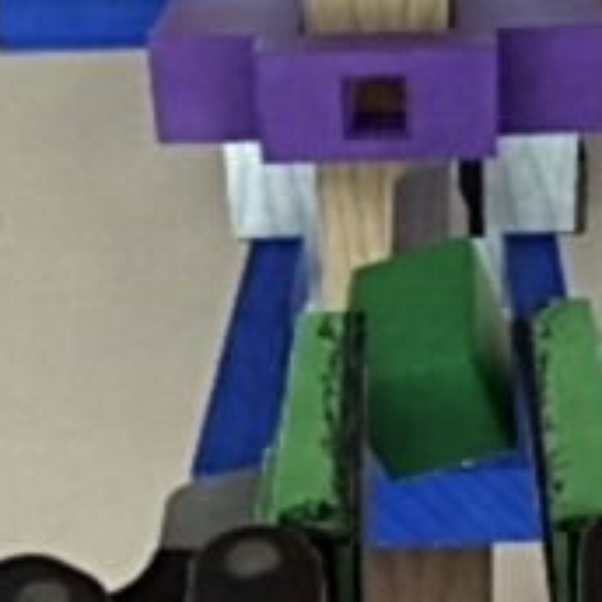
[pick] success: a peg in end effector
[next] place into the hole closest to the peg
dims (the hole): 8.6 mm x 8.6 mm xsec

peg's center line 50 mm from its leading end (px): [429, 414]
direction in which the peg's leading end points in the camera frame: [-0.02, -0.50, 0.87]

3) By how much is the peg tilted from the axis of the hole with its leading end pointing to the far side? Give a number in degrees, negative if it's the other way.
-7

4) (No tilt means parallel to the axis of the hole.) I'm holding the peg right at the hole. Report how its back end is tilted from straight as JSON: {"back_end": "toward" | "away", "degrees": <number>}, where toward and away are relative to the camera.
{"back_end": "away", "degrees": 7}
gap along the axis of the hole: 16 mm

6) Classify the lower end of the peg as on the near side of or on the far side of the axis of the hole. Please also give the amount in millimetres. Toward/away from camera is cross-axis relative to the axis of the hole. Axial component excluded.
far side, 4 mm

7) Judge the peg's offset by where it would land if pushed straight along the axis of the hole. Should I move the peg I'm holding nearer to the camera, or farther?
I should move it nearer.
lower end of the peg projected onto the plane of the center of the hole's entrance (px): [430, 133]

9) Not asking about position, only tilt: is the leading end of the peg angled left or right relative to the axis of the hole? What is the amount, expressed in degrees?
0°
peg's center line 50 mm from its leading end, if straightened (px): [429, 367]
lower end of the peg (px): [430, 177]

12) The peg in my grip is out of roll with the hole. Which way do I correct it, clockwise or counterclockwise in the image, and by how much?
Clockwise, by 19°.
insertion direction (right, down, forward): [-0.02, -0.38, 0.92]
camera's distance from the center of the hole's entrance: 20.5 cm
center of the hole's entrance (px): [376, 106]

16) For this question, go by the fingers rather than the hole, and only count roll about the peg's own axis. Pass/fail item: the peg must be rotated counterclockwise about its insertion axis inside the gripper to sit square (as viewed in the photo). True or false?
False

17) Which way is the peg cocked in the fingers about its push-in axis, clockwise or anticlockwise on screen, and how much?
anticlockwise, 19°
